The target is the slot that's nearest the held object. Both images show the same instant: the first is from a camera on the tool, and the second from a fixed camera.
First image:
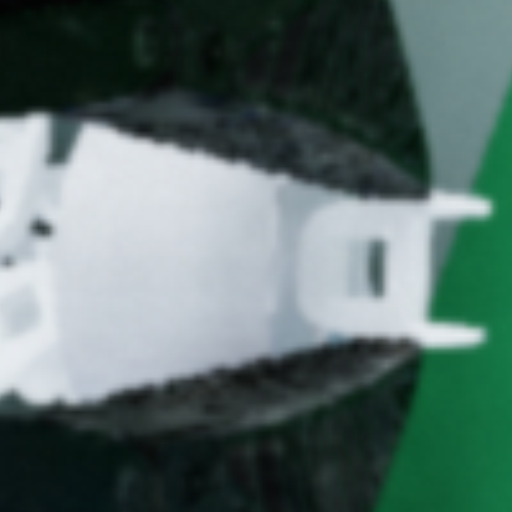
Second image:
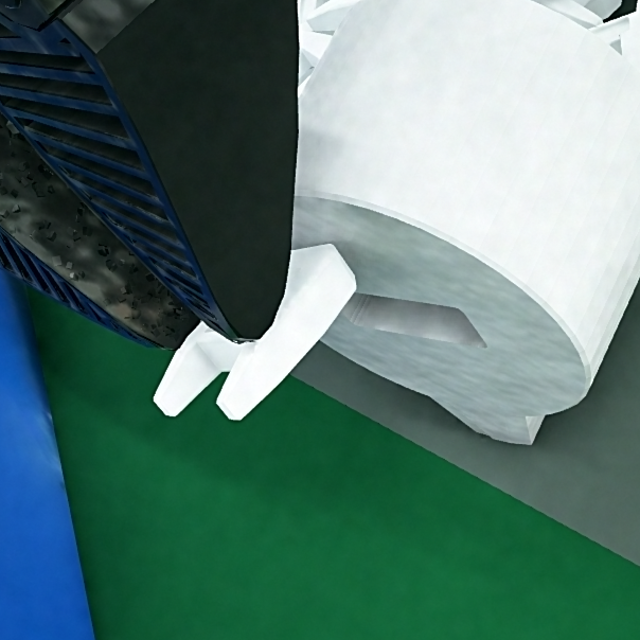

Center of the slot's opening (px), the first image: (327, 265)
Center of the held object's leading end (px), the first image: (307, 267)
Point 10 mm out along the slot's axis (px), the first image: (384, 266)
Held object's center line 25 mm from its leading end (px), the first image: (448, 270)
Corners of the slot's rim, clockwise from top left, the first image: (331, 177), (345, 203), (324, 352), (308, 331)
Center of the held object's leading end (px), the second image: (322, 263)
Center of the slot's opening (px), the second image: (403, 317)
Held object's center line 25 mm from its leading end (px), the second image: (211, 378)
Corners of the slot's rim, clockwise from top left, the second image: (320, 287), (460, 308), (490, 349), (353, 325)
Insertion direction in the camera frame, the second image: [0.44, -0.87, 0.22]
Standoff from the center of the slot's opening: 0.1 cm
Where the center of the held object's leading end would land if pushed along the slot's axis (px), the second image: (326, 256)
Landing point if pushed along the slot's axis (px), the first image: (299, 267)

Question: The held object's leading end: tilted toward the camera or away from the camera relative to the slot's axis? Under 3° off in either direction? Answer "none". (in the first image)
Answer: Away

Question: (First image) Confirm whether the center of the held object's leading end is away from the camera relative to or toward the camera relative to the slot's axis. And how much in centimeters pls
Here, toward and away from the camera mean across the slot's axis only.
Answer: Toward, 1.6 cm

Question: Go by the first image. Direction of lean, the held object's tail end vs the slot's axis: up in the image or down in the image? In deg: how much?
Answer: Up, 1°

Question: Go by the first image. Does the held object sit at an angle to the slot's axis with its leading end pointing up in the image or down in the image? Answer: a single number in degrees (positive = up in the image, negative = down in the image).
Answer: -1

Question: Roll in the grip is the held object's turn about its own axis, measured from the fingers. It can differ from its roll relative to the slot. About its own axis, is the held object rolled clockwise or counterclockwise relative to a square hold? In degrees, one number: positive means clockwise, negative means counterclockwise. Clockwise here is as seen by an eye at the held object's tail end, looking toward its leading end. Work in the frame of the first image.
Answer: +2

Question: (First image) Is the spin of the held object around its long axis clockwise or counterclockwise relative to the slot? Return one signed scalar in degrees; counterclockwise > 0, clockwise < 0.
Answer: +18

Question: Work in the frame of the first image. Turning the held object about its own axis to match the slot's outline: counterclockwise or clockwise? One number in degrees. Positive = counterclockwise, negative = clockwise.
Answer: -18

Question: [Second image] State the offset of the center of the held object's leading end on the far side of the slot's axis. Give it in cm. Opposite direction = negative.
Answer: -0.7

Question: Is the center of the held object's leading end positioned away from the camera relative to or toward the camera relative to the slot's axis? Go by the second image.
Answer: Toward
